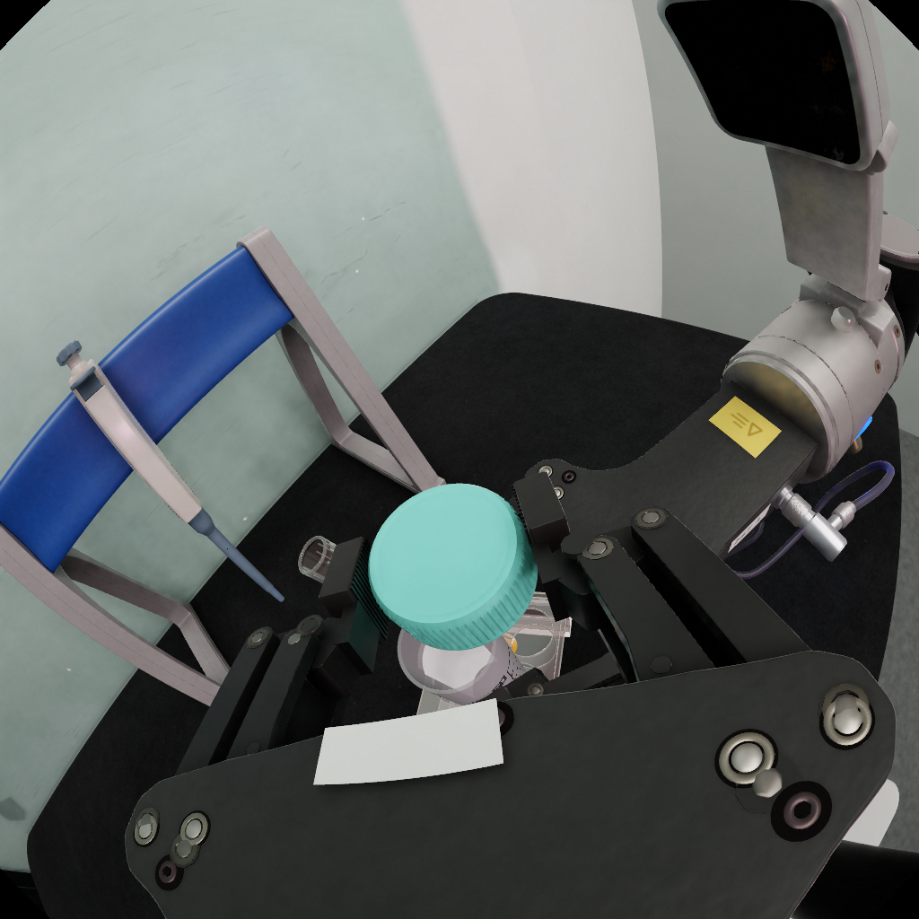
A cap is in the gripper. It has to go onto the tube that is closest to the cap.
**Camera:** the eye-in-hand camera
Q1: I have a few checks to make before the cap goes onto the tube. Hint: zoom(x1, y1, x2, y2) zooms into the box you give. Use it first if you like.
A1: zoom(290, 430, 640, 780)
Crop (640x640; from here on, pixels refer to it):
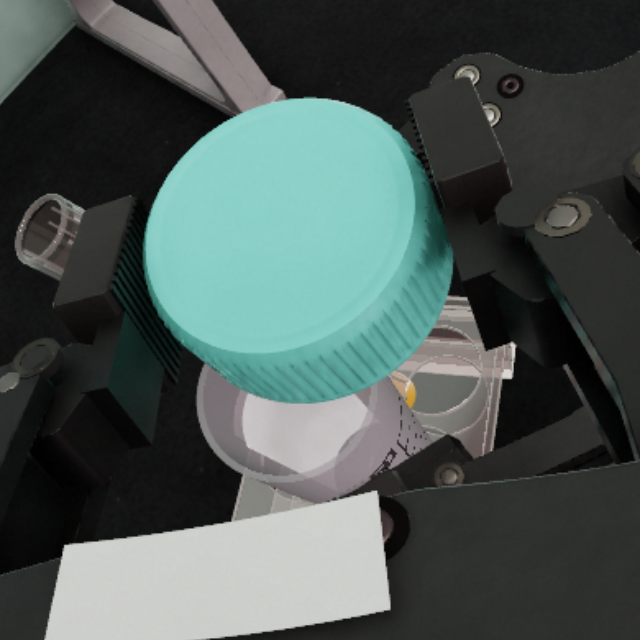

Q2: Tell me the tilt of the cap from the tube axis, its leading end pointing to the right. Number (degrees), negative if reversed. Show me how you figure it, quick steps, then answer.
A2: Leading end at (313, 268)
10 mm back along its center line: (285, 232)
If it were straight, that would be at (289, 232)
The difference has a component of 4.4 px to the left
At about 8.76 px/mm, that's 4.4 / 8.76 = 0.5 mm
Its rear end leans asin(0.5 / 10) = 3° that way, so its leading end points to the right
So: +3

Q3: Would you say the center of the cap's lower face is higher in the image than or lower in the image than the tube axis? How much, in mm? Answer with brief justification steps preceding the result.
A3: Leading end at (313, 268), tube at (284, 390)
Gap along the axis ≈ 24.9 mm
Pushed straight on, it lands at (356, 333)
Its miss has a component of 51.0 px toward the top of the picture
Scale that way ≈ 6.31 px/mm
Offset = 51.0 / 6.31 = 8.1 mm
So: higher, 8.1 mm

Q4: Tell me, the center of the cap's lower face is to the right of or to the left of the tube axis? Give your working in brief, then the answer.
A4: Leading end at (313, 268), tube at (284, 390)
Gap along the axis ≈ 24.9 mm
Pushed straight on, it lands at (356, 333)
Its miss has a component of 73.3 px to the right
Scale that way ≈ 6.6 px/mm
Offset = 73.3 / 6.6 = 11.1 mm
So: right
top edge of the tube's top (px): (285, 304)
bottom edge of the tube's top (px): (282, 483)
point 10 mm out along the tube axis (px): (262, 372)
